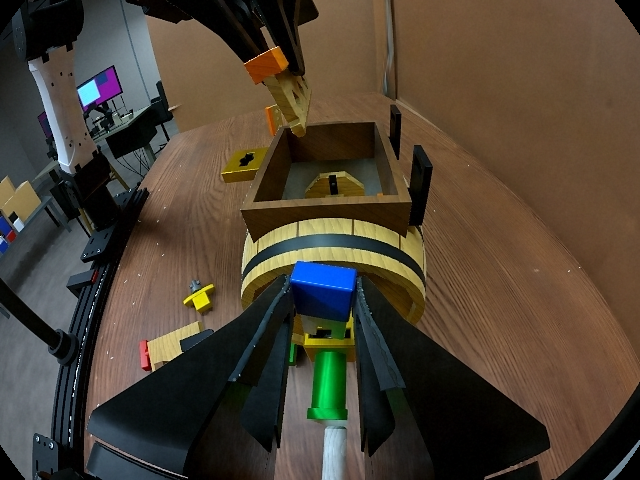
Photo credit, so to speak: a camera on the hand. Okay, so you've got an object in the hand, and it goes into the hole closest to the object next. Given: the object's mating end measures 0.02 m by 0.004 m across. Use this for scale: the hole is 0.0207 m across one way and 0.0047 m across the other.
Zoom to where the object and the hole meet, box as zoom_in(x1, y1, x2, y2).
zoom_in(280, 260, 420, 400)
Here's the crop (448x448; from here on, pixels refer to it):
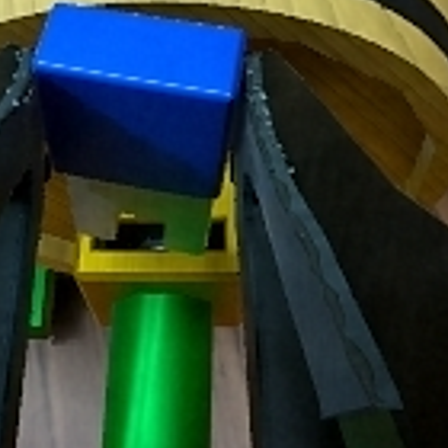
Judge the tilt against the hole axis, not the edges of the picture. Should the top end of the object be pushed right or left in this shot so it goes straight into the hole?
Left.
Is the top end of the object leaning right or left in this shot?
Right.
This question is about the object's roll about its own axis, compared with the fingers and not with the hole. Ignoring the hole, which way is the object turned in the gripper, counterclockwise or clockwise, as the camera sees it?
It's turned clockwise in the gripper.
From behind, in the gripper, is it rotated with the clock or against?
with
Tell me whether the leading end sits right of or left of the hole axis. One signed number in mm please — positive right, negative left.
-2.9
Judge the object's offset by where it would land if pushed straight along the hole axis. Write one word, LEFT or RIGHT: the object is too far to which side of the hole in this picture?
LEFT
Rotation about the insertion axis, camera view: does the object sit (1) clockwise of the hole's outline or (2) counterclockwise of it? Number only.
1
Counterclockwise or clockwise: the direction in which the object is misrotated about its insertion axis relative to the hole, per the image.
clockwise
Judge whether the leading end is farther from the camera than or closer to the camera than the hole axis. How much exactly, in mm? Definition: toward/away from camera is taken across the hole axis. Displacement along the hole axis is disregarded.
Closer, 3.0 mm
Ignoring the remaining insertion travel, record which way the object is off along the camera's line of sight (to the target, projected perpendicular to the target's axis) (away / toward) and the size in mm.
Toward, 3.0 mm
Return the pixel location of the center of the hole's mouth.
(159, 234)
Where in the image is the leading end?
(142, 240)
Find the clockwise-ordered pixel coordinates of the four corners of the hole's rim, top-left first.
(96, 218), (224, 218), (224, 248), (93, 248)
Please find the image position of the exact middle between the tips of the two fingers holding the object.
(142, 92)
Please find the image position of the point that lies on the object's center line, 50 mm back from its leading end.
(140, 50)
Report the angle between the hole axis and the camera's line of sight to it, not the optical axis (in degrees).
24 degrees
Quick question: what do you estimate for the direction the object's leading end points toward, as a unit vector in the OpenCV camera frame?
[0.02, 0.70, 0.71]
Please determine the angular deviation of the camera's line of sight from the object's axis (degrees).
24 degrees
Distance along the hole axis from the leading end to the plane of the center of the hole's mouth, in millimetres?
5.8 mm
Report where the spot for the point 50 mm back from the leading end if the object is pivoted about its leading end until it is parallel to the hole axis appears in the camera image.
(98, 56)
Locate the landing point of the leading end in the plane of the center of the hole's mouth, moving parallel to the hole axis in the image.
(145, 254)
